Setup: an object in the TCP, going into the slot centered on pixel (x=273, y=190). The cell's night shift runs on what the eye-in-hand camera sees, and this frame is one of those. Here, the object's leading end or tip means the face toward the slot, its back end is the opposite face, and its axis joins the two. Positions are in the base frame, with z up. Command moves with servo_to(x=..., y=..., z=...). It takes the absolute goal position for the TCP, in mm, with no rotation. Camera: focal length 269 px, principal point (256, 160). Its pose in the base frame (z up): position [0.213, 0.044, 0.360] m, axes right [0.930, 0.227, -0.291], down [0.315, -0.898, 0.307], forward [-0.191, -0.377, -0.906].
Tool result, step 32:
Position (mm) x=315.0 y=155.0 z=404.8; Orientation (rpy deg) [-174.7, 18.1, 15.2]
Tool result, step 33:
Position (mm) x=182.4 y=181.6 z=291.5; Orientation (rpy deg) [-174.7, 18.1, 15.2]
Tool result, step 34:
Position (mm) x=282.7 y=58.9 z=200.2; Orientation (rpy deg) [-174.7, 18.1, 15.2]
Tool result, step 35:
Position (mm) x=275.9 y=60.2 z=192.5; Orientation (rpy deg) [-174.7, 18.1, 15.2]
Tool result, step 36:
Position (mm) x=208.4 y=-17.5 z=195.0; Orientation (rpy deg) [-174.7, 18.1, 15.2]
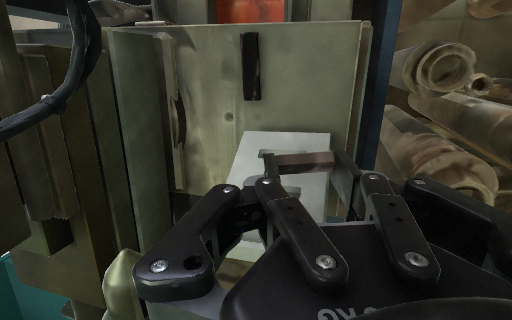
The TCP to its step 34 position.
servo_to(x=282.7, y=58.9, z=200.2)
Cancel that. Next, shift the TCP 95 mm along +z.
servo_to(x=208.4, y=-17.5, z=290.0)
